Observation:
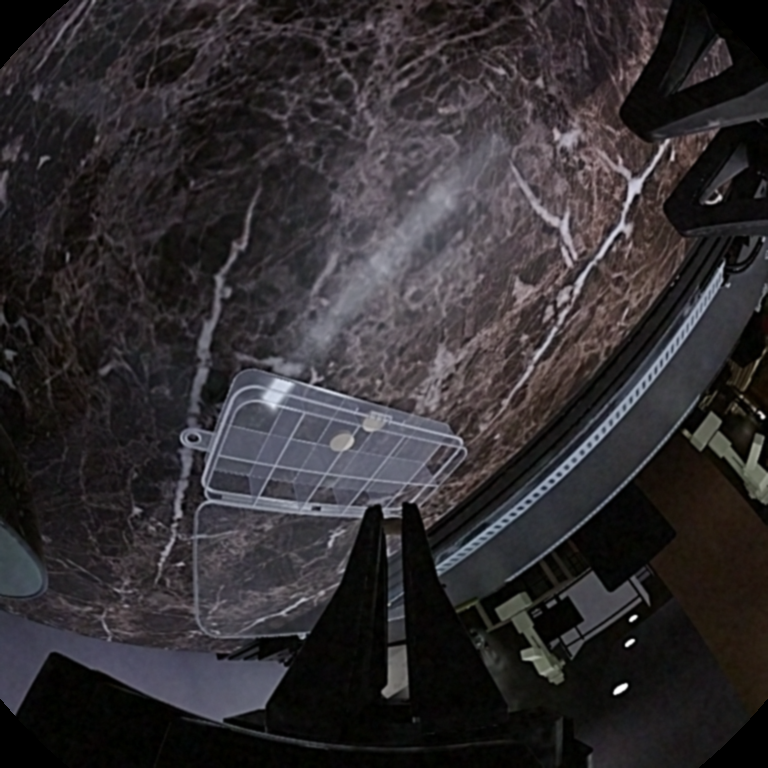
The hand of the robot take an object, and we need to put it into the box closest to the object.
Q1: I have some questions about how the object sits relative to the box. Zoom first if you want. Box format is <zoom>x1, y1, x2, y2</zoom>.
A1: <zoom>280, 400, 430, 550</zoom>
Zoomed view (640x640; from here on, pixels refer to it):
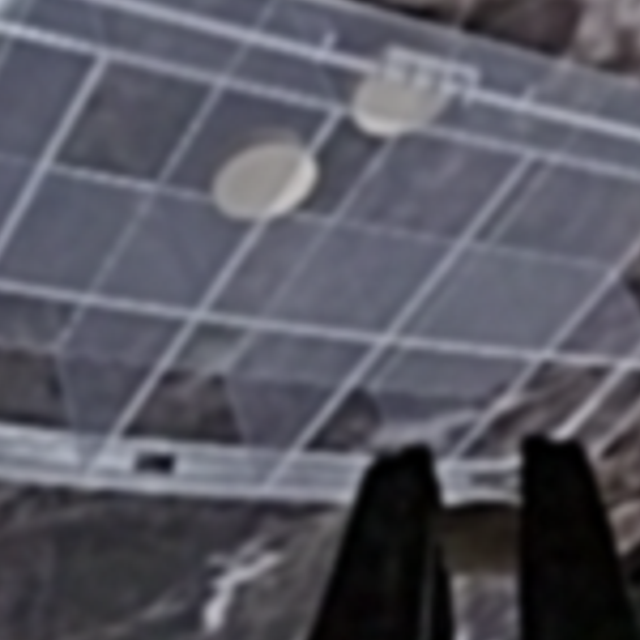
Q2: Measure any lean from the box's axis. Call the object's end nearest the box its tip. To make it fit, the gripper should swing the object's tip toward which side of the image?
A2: Left
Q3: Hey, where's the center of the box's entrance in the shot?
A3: [364, 235]
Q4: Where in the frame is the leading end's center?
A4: [486, 511]
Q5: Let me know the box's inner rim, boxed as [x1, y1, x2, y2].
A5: [202, 112, 528, 337]
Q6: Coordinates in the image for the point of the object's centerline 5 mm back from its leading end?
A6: [487, 561]
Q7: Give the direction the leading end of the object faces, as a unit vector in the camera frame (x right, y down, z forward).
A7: [0.00, -0.68, 0.73]
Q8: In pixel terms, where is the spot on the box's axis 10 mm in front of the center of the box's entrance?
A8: [396, 306]
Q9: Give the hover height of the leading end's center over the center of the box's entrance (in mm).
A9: 35.1
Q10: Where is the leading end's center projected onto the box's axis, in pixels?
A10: [490, 508]
